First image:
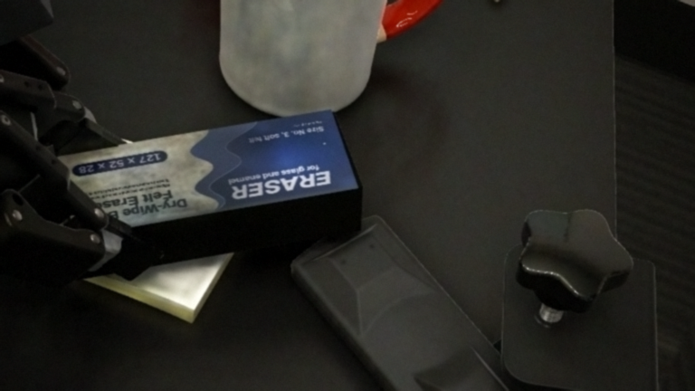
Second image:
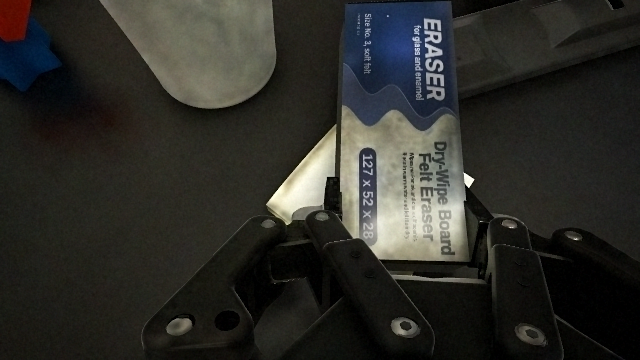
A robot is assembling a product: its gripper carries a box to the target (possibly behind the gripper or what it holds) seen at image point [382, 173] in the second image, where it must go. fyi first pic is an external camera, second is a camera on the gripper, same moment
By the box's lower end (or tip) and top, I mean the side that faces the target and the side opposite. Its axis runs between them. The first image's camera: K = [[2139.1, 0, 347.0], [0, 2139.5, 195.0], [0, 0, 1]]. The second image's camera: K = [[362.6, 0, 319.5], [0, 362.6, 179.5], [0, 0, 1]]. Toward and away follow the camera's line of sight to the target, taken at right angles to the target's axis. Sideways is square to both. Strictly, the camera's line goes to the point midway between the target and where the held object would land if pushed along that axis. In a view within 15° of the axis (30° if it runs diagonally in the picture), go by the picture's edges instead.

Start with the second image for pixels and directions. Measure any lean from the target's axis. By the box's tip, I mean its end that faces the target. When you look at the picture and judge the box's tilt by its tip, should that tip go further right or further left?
The tip should go further left.
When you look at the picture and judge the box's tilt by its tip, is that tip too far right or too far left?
The tip is too far right.
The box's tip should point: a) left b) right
a
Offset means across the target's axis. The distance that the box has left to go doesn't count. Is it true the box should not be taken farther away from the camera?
Yes
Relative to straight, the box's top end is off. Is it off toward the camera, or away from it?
toward
